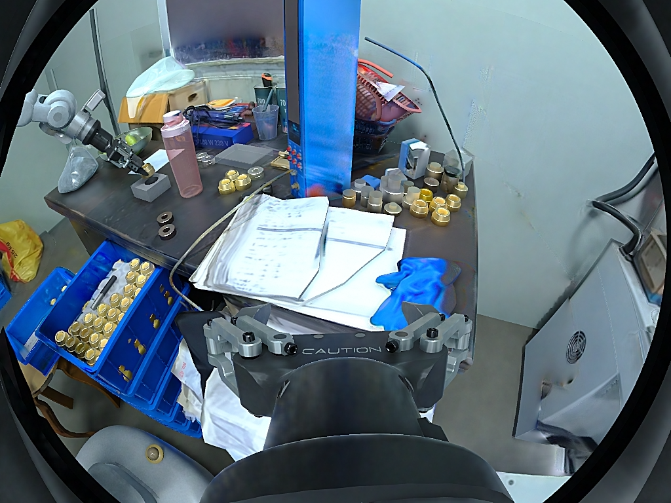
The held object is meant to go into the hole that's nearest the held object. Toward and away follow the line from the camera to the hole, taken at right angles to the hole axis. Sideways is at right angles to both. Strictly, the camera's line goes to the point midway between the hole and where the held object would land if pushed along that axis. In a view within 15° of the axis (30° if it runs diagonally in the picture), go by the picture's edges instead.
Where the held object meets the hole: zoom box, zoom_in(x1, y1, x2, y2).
zoom_in(100, 110, 200, 210)
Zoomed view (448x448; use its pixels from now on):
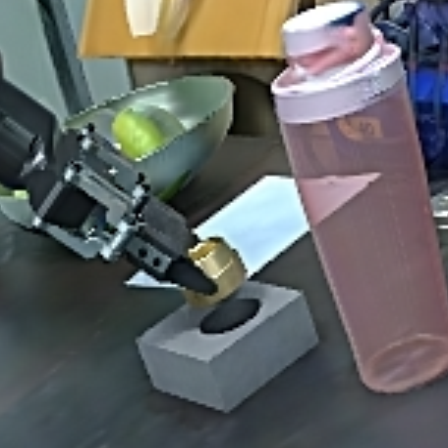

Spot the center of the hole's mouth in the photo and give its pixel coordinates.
[230, 316]

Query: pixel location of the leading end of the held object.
[219, 288]

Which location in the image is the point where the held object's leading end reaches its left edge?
[190, 306]

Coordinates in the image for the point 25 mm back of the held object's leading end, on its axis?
[200, 254]

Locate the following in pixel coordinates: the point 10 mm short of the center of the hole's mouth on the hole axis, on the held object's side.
[225, 301]

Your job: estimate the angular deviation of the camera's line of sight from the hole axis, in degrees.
66°

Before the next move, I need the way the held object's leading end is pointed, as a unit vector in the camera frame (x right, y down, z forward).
[0.14, 0.67, 0.73]

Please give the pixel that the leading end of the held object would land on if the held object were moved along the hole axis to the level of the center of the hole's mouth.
[228, 314]

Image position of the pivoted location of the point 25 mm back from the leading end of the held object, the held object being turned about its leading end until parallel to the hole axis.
[206, 252]
